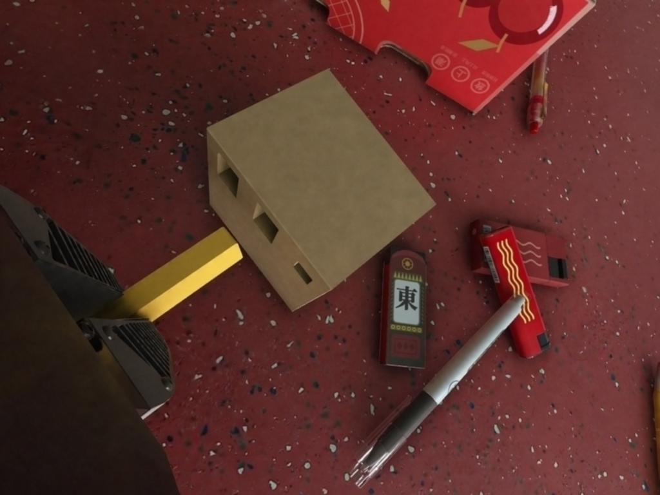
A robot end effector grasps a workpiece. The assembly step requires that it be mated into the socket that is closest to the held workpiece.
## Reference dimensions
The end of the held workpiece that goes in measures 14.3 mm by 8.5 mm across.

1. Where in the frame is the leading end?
[233, 242]
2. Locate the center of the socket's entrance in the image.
[264, 224]
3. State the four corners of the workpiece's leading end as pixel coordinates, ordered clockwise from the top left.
[223, 225], [237, 242], [243, 257], [230, 242]
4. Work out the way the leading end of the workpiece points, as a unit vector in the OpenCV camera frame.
[0.76, -0.58, 0.31]
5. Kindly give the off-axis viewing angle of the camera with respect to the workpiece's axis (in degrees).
83°
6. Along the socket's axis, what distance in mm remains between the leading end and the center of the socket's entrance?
14 mm
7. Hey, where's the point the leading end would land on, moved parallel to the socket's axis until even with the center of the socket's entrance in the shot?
[264, 222]
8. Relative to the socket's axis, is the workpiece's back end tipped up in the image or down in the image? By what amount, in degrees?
Down, 1°
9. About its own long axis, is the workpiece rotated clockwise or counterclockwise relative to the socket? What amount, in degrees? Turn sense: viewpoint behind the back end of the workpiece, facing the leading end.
Counterclockwise, 13°
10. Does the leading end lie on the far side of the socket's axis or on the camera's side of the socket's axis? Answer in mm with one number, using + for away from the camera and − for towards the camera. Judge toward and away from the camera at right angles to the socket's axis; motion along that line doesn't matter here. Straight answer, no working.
-2
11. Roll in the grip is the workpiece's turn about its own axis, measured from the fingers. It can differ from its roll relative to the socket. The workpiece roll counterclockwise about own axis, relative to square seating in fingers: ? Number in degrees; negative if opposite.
13
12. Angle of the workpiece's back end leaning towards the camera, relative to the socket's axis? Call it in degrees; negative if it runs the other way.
-5
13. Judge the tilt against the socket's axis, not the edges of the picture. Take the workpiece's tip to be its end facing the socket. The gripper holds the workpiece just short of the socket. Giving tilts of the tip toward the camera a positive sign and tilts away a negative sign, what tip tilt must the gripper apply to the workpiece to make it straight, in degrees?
-5°
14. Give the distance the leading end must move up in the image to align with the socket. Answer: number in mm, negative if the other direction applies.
-1
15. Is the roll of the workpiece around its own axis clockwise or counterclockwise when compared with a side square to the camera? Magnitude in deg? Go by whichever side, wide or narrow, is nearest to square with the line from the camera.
Counterclockwise, 25°
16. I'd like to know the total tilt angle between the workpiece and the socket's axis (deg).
5°
